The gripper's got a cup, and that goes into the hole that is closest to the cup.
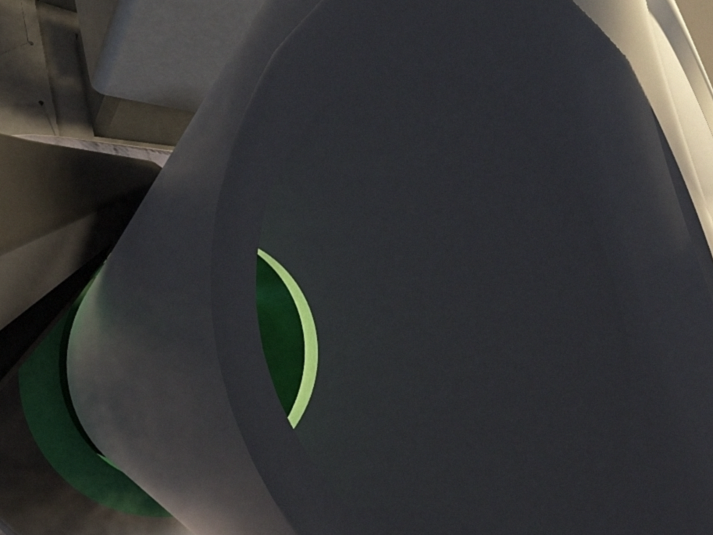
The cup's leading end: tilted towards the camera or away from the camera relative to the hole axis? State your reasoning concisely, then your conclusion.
Leading end at [219, 348]
50 mm back along its center line: [319, 326]
If it were straight, that would be at [334, 330]
The difference has a component of 13.4 px towards the camera
At about 4.02 px/mm, that's 13.4 / 4.02 = 3.3 mm
Its rear end leans asin(3.3 / 50) = 4° that way, so its leading end points away from the camera
Final answer: away
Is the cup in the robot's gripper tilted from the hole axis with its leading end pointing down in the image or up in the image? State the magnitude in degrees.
down, 1 degree
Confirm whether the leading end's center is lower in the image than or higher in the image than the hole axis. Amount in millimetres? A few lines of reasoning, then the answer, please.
Leading end at [219, 348], hole at [207, 348]
Gap along the axis ≈ 9.5 mm
Pushed straight in, it lands at [205, 350]
Its miss has a component of 1.8 px down in the image
Scale that way ≈ 3.28 px/mm
Offset = 1.8 / 3.28 = 0.5 mm
Final answer: lower, 0.5 mm
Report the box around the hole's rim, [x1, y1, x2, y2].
[58, 231, 304, 484]
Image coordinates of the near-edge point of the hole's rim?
[59, 370]
